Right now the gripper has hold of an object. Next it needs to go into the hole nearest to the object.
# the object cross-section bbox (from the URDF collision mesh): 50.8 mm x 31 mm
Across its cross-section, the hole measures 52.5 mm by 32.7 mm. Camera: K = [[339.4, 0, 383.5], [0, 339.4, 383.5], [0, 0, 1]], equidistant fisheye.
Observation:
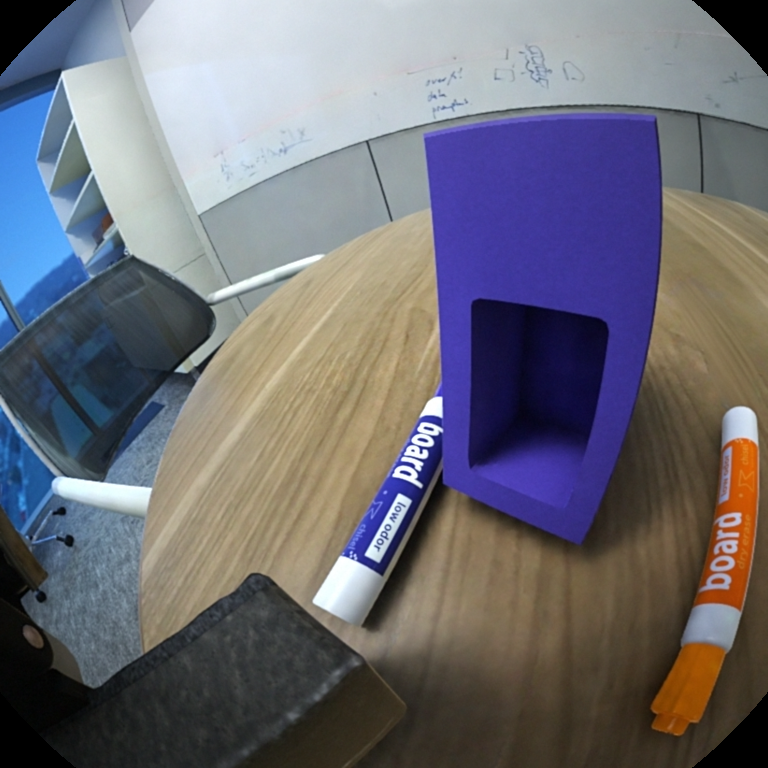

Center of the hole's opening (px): (527, 413)
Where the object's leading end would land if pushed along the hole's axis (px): (492, 499)
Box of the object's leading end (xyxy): [261, 565, 411, 707]
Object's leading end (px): (344, 653)

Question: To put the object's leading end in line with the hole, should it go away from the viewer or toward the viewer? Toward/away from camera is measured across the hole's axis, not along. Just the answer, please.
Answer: Toward
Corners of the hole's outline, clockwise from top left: (469, 296), (612, 320), (566, 511), (467, 470)

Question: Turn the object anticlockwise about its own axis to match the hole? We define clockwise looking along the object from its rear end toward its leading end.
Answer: No

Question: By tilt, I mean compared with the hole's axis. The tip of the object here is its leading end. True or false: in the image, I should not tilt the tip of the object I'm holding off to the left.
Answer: True
